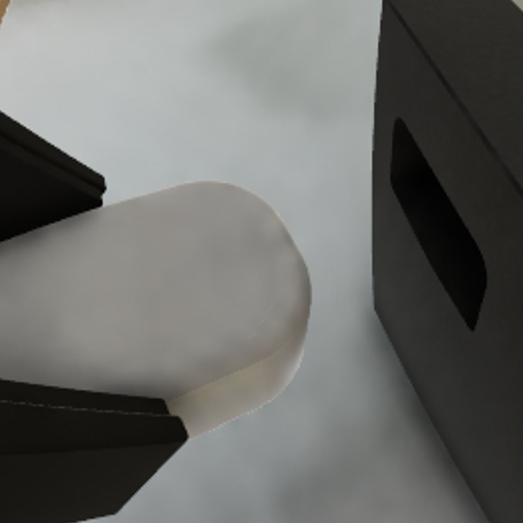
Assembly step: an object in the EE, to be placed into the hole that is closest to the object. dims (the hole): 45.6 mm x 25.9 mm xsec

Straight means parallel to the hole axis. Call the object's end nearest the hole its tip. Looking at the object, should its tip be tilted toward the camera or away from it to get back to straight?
toward
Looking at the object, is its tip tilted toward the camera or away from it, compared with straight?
away
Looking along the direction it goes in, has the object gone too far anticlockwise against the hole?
No
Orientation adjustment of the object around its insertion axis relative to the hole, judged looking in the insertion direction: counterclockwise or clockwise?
counterclockwise
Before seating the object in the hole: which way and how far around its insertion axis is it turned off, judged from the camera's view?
clockwise 2°
